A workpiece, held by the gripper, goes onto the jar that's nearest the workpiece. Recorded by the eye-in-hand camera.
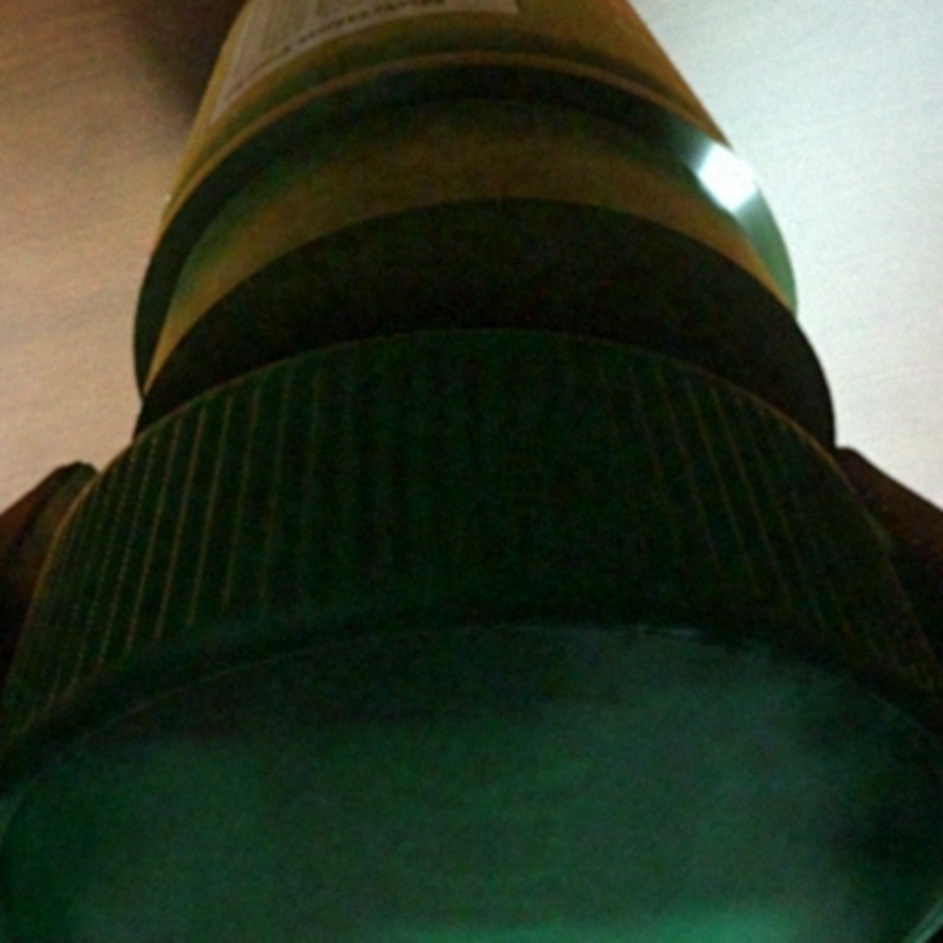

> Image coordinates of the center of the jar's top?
(487,507)

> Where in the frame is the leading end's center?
(460,642)

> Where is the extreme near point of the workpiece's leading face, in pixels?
(422,328)

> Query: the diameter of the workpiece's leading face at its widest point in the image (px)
827 px

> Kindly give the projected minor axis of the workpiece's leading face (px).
512 px

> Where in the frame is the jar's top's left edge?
(133,542)

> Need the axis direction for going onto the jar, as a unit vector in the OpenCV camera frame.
[-0.05, -0.52, 0.85]

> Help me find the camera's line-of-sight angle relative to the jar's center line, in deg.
47°

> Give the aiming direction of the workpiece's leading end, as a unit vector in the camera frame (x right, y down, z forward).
[-0.03, -0.55, 0.83]

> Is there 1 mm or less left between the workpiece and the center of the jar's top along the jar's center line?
no

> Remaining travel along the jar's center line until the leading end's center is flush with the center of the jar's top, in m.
0.0072 m

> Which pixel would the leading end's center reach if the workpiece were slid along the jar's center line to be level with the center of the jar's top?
(455,572)

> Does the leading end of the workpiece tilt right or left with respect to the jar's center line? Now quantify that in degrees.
right, 1°

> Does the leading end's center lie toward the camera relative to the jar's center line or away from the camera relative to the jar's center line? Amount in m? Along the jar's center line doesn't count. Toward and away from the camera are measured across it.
away, 0.0078 m

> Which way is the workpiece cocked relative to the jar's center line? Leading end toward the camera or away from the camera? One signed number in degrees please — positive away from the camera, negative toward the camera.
-2

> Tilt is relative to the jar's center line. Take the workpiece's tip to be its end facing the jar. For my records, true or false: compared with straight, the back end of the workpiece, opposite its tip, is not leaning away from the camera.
False
